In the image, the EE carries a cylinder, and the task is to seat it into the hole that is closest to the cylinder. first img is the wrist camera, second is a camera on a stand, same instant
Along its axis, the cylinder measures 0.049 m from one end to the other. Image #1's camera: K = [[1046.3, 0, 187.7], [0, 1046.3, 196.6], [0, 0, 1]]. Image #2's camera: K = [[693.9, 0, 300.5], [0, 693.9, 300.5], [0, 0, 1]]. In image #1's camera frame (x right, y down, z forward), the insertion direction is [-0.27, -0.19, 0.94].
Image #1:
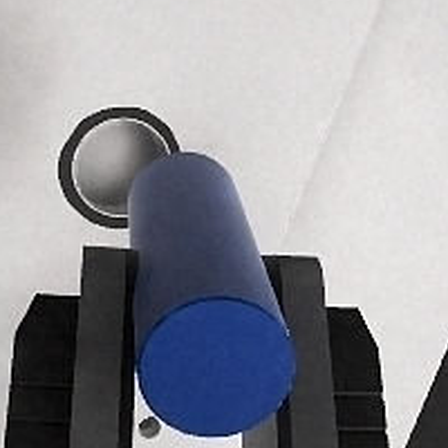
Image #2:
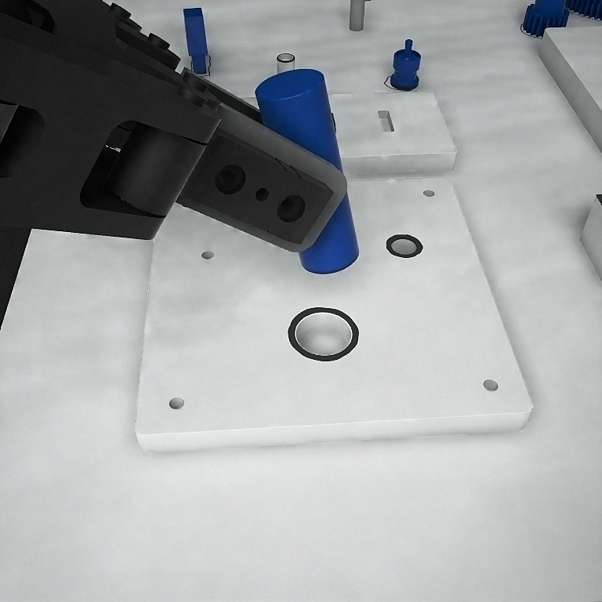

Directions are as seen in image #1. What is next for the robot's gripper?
Tilt the cylinder's back end 11 degrees right and 8 degrees toward the top of the picture, pivoting on its leading end. Shift the cylinder 2 mm left. Then push it straight in.
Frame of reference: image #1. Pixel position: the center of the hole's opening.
(122, 168)
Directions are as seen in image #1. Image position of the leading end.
(183, 203)
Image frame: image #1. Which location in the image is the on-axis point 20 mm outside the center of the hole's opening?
(149, 189)
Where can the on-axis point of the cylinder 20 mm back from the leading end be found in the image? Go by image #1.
(193, 257)
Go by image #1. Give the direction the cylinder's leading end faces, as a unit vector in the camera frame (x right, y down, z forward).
[-0.07, -0.33, 0.94]
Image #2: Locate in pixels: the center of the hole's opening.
(323, 333)
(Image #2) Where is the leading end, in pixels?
(330, 257)
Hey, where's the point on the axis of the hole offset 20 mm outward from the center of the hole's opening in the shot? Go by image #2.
(325, 286)
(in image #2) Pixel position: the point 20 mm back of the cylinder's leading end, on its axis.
(315, 193)
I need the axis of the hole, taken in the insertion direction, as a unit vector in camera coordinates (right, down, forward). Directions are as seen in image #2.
[0.00, 0.70, 0.72]
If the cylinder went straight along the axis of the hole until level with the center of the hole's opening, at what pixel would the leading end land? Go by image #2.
(326, 337)
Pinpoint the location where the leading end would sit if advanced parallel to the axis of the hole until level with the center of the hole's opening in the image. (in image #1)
(132, 166)
